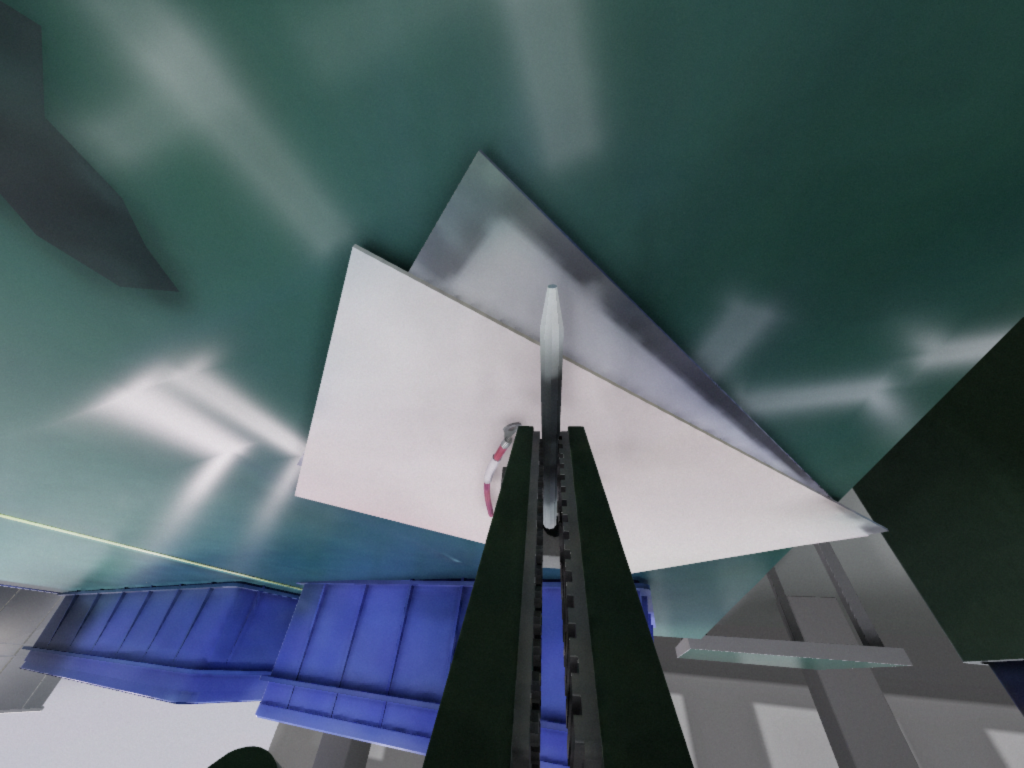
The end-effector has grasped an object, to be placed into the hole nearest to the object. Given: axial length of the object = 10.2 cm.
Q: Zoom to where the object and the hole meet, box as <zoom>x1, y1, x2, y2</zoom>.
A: <zoom>480, 470, 600, 590</zoom>
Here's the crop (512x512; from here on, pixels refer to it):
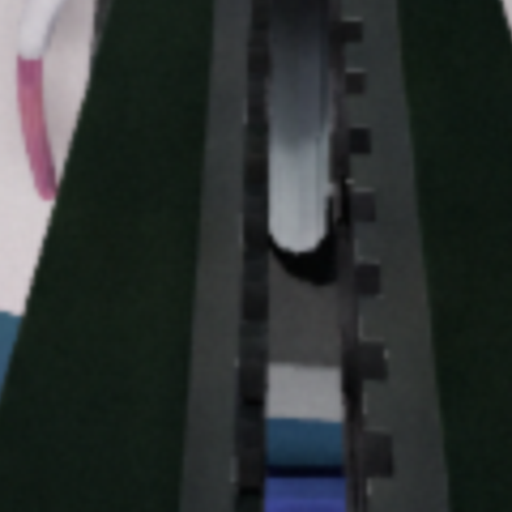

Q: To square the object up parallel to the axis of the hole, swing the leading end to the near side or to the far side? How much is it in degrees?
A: 8° to the far side

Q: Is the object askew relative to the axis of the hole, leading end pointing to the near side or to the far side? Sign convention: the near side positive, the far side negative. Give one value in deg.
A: 8

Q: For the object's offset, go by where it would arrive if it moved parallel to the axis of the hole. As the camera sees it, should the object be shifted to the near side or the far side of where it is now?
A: the far side

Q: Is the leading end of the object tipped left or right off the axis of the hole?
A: Right
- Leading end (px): [297, 229]
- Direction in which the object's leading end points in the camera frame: [0.07, 0.76, 0.65]
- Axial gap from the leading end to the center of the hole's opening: 20.6 mm
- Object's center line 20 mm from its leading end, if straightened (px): [301, 151]
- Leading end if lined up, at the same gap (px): [325, 163]
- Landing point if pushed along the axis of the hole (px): [293, 292]
